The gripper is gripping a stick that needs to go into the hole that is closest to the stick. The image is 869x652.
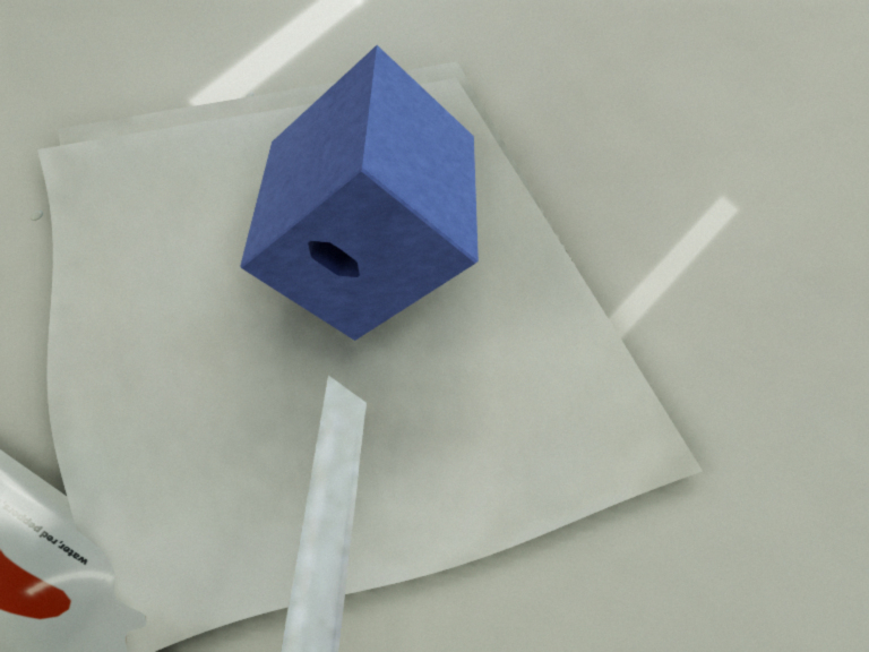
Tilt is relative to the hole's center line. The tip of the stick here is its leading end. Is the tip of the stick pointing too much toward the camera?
No
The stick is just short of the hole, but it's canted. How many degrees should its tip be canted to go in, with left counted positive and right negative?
+2°
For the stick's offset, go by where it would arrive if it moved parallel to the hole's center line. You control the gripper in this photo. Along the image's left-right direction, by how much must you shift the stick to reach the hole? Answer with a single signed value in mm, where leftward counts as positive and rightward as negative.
+5.1 mm
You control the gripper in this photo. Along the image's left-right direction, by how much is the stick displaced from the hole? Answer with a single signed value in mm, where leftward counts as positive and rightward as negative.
-5.1 mm
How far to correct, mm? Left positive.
5.1 mm
